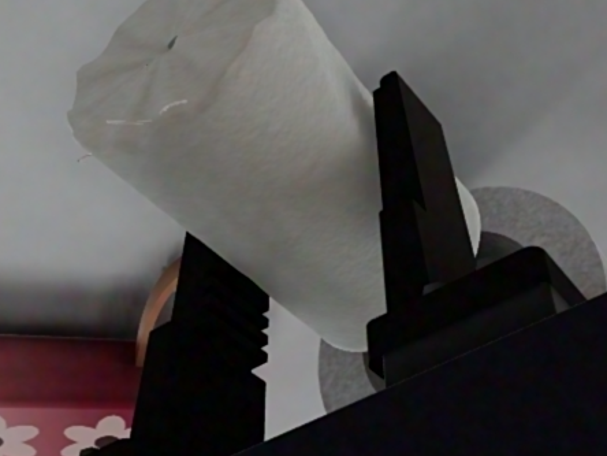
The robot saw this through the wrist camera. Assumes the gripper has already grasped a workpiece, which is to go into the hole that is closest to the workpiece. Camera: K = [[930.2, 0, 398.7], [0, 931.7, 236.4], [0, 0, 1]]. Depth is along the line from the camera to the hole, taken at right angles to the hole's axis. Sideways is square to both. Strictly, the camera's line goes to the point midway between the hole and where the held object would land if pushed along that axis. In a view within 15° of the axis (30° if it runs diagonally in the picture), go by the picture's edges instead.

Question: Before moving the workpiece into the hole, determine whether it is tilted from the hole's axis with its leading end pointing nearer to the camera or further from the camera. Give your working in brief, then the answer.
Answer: If it were straight, the workpiece would be seen about 44° from end-on
It's seen about 50° from end-on
Its rear end leans 50 - 44 = 6° further from the camera, so its leading end points nearer to the camera
Answer: nearer
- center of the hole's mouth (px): (450, 320)
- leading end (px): (392, 262)
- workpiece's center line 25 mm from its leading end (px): (320, 193)
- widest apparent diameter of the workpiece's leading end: 206 px
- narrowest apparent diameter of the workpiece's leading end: 131 px
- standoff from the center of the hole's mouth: 27.2 mm
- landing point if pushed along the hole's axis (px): (451, 319)
